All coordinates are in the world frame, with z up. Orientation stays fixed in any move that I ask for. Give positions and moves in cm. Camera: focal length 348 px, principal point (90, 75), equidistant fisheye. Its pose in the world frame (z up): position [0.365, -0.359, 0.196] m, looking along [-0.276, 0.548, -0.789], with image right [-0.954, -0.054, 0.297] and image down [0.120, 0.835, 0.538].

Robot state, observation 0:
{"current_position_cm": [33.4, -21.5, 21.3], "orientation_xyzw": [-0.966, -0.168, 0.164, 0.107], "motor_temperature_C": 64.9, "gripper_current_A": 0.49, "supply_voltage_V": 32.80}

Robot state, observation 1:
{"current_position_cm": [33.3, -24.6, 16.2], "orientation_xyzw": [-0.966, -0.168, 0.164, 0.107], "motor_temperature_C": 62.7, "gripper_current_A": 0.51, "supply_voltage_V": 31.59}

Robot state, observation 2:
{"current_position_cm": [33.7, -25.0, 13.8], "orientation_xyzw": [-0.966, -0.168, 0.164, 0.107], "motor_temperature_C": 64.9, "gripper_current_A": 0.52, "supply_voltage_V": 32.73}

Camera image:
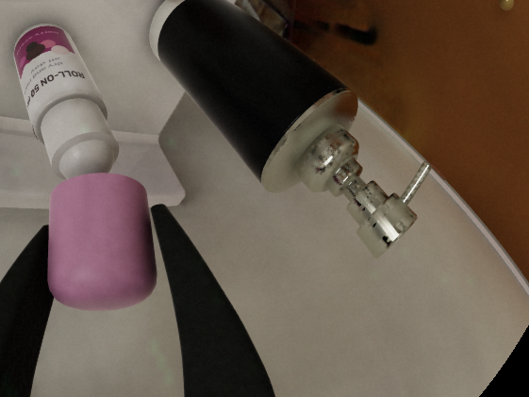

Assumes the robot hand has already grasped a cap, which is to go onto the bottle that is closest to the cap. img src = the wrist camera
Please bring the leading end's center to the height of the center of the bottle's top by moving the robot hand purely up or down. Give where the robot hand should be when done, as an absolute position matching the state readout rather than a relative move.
[33.7, -25.0, 12.6]

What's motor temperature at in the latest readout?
64.9 C
